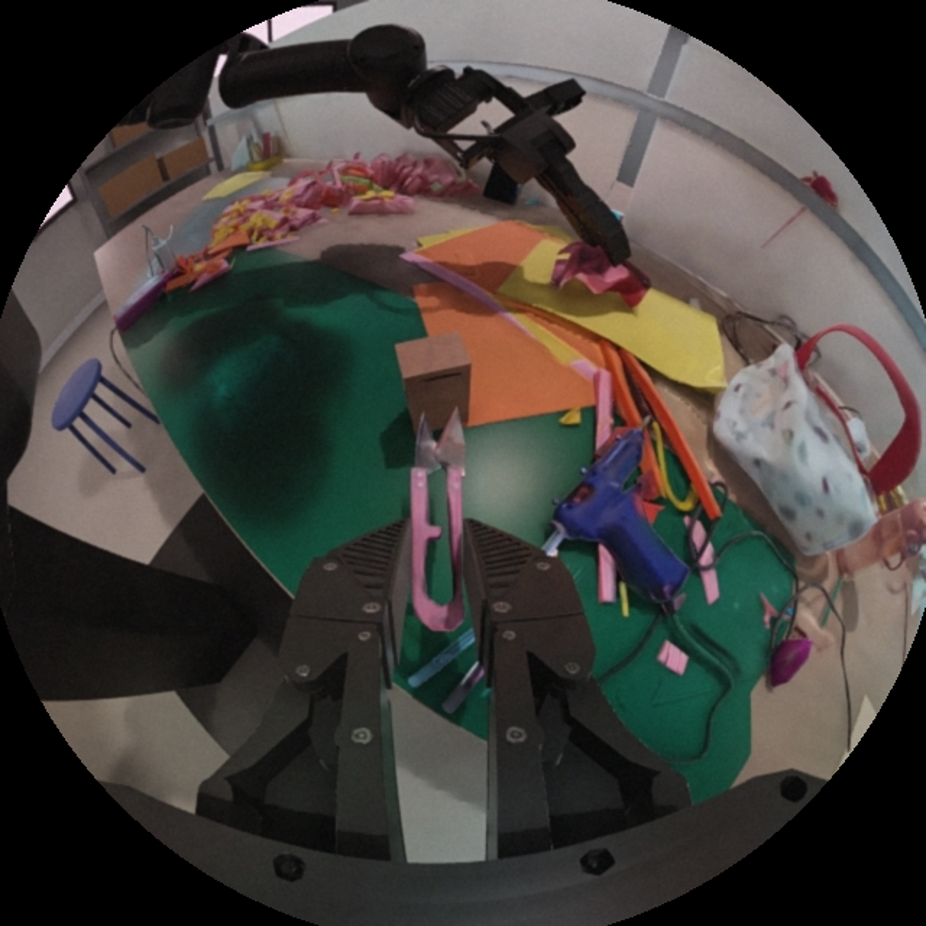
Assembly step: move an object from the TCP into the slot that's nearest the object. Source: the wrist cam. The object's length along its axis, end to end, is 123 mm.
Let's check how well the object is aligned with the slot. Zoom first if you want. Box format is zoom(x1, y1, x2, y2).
zoom(370, 340, 590, 560)
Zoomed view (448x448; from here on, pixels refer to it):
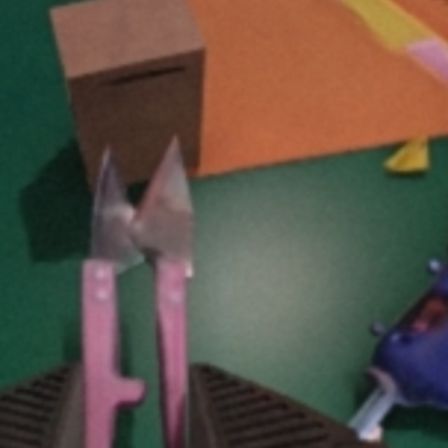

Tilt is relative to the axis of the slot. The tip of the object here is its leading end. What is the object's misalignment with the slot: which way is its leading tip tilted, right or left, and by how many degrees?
Right, 13 degrees

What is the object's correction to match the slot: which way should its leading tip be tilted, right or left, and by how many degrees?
Left, 13 degrees

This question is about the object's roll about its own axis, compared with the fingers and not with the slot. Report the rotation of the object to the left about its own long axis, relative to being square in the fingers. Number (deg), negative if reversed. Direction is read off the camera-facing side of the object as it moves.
6

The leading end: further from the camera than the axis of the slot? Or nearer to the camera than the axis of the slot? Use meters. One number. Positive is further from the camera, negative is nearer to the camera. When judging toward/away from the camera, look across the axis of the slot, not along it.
-0.0029

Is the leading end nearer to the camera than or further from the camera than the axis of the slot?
nearer

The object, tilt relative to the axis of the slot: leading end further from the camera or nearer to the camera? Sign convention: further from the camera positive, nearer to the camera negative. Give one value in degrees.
9

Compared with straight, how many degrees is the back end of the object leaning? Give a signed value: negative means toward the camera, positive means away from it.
-9°

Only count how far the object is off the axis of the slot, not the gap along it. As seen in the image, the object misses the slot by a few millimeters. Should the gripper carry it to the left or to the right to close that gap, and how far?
To the right, 5.4 mm

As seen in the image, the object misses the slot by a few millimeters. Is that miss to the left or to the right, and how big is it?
To the left, 5.4 mm
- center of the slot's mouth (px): [141, 76]
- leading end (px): [142, 137]
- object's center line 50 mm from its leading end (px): [143, 291]
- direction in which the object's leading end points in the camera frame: [-0.04, -0.85, 0.52]
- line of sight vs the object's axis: 49°
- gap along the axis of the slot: 0.0244 m
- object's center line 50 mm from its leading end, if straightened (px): [190, 293]
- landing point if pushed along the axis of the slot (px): [122, 75]
